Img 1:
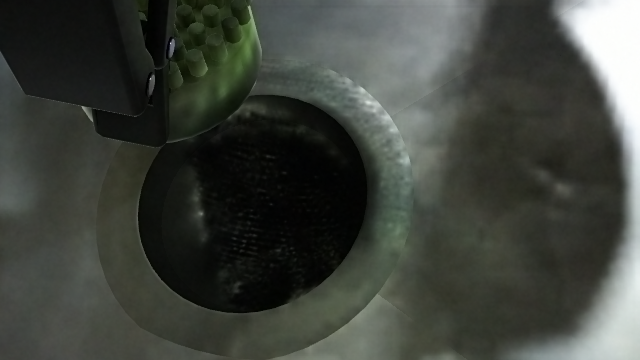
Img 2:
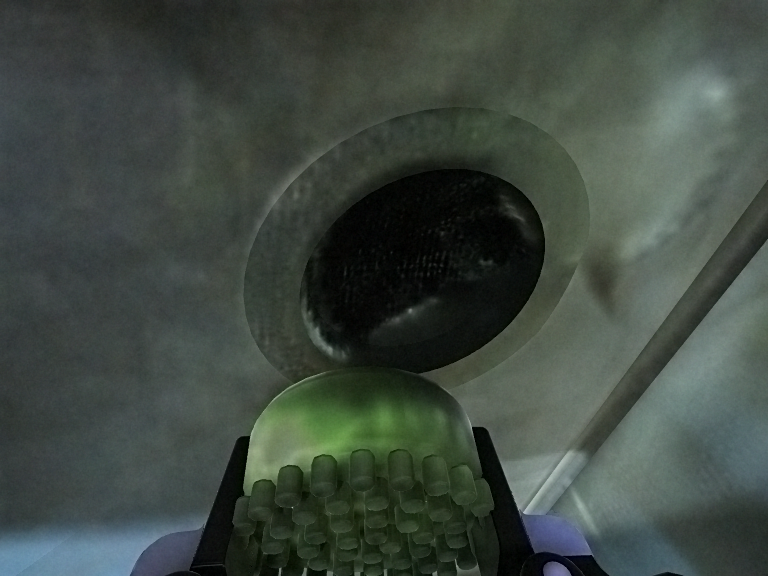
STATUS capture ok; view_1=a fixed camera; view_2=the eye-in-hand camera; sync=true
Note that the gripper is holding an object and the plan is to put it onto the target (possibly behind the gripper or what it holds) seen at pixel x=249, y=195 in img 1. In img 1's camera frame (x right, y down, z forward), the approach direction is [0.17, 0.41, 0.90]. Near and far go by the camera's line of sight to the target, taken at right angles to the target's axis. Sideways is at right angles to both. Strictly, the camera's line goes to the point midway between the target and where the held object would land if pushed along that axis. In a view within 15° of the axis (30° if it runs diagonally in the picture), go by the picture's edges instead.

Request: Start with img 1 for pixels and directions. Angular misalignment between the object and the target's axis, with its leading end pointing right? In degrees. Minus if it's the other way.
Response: -8
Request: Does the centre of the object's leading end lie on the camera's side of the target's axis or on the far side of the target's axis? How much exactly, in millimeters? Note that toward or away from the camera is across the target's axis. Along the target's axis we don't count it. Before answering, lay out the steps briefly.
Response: Img 1: leading end at (174, 77), target at (249, 195)
Img 2: leading end at (362, 431), target at (428, 291)
Let g be the gap along the axis, d the offset away from img 1's camera, and s the offset to the right in img 1
s ≈ 1.2 mm
In img 1 it looks 47.6 mm out along the axis: 0.47 g + 0.88 d = 47.6
In img 2 it looks 26.9 mm out along the axis: 0.7 g + 0.17 d - 0.69 s = 26.9
Solving: g = 30.4 mm, d = 37.8 mm
Answer: 37.8 mm to the far side
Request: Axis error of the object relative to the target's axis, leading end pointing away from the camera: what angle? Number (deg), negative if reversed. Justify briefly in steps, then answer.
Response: If it were straight, the object would be seen about 39° from end-on
It's seen about 47° from end-on
Its rear end leans 47 - 39 = 8° away from the camera, so its leading end points towards the camera
Answer: -8
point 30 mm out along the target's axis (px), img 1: (224, 158)
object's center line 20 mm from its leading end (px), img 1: (155, 33)
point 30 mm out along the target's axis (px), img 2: (465, 358)
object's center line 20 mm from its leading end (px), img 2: (365, 499)
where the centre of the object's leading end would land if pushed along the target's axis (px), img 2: (343, 355)
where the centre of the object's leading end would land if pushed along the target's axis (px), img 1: (203, 121)
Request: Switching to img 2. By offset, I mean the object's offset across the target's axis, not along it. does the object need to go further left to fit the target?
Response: no
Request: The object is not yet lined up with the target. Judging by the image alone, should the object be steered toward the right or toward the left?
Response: Toward the right
